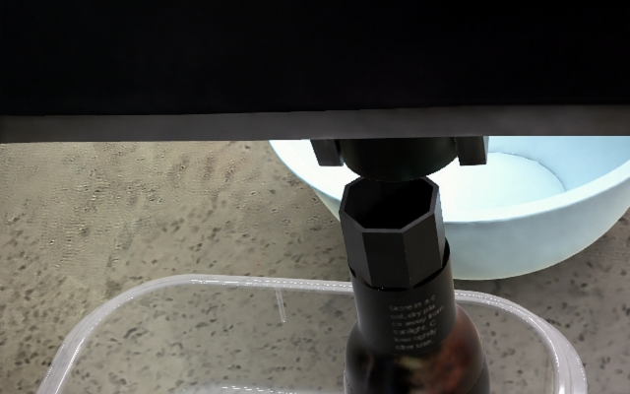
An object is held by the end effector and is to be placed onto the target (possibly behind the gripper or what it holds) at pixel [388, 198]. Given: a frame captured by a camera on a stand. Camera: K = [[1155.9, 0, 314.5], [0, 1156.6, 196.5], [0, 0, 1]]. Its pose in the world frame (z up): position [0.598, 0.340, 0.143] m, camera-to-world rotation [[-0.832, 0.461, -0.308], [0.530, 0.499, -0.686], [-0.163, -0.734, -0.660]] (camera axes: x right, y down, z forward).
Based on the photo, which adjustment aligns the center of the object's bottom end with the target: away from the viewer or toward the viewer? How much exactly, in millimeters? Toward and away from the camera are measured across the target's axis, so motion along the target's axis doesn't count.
Toward, 7.5 mm
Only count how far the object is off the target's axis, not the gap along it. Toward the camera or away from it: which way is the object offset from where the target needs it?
Away
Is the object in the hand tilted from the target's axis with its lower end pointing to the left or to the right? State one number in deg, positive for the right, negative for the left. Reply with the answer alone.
-0.9
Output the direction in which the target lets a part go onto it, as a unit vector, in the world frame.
[0.00, 0.00, -1.00]
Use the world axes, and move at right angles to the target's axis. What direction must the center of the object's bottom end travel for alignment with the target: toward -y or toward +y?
+y
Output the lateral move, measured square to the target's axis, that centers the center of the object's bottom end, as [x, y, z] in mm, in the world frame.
[8.9, 3.5, 0.0]
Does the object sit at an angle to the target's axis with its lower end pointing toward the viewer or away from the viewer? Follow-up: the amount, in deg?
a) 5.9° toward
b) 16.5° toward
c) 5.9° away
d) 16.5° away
a
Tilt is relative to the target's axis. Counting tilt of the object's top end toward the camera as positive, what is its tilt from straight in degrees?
-5.9°
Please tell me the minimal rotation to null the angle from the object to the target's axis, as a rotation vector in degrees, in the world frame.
[-5, 4, 0]
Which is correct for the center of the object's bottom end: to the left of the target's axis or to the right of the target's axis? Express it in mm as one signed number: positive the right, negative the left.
6.0
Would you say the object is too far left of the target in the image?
No
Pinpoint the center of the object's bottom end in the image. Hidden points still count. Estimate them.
(402, 146)
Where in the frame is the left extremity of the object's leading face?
(341, 155)
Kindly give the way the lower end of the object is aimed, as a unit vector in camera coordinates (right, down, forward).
[0.15, 0.80, 0.58]
